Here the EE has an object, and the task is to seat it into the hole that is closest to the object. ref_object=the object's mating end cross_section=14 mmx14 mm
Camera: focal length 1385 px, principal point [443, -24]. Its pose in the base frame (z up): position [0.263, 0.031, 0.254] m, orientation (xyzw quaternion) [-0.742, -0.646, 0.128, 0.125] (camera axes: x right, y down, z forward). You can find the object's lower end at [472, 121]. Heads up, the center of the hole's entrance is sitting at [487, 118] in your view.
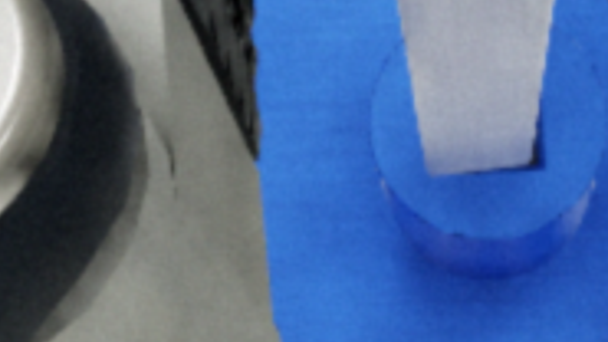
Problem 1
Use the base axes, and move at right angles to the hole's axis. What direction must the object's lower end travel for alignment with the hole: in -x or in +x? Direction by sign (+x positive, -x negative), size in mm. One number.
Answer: -4.7

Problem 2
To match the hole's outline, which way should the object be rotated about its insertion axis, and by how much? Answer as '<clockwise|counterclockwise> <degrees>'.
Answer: clockwise 5

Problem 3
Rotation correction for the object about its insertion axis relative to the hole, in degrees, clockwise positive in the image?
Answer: +5

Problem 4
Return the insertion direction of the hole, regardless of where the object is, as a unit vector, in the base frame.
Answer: [0.00, 0.00, -1.00]

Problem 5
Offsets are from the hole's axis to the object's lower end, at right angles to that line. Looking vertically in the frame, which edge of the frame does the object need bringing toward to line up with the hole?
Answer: The top edge

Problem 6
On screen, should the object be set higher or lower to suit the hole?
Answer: higher

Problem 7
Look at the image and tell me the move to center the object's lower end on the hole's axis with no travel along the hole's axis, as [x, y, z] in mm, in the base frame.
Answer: [-4.7, 2.7, 0.0]

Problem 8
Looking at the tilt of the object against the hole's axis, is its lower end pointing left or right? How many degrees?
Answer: 0 degrees

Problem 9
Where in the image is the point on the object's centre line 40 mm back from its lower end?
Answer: [470, 28]

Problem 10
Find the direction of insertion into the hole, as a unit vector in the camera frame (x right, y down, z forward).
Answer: [0.03, 0.35, 0.94]

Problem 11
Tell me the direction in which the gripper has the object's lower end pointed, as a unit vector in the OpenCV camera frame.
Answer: [0.03, 0.35, 0.94]

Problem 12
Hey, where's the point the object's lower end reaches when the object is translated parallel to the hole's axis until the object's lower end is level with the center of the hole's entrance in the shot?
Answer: [474, 152]
